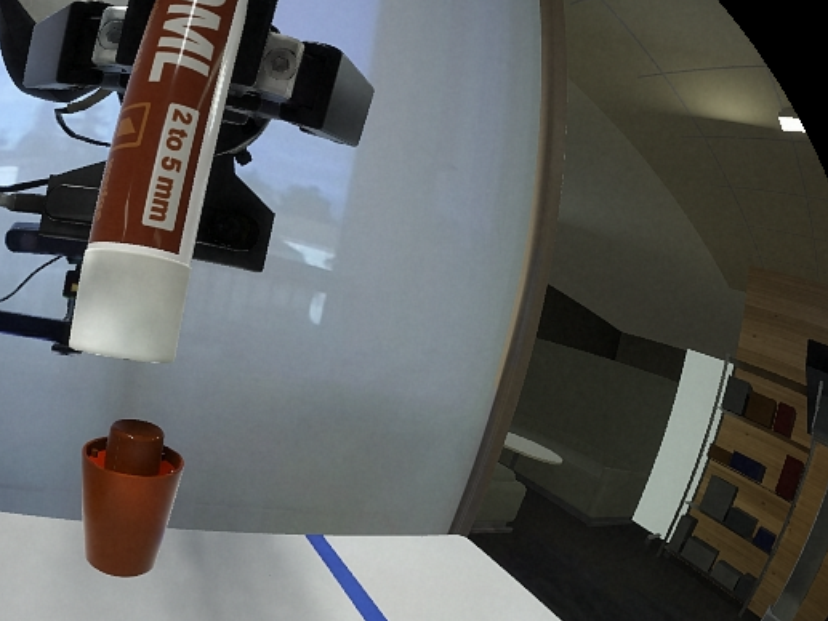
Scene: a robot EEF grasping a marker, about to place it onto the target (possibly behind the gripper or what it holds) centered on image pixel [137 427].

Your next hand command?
Swing the marker's upper end 5 degrees to the near side, pivoting on its leading end. Move the marker 4.7 mm right and 2.4 mm to the far side. Then guide it straight on.
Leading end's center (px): (121, 354)
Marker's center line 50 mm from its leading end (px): (179, 82)
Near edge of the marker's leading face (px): (118, 358)
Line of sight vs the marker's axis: 85 degrees
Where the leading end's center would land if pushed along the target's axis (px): (110, 427)
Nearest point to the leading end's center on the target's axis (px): (149, 355)
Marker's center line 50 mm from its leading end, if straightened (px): (181, 70)
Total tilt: 5 degrees
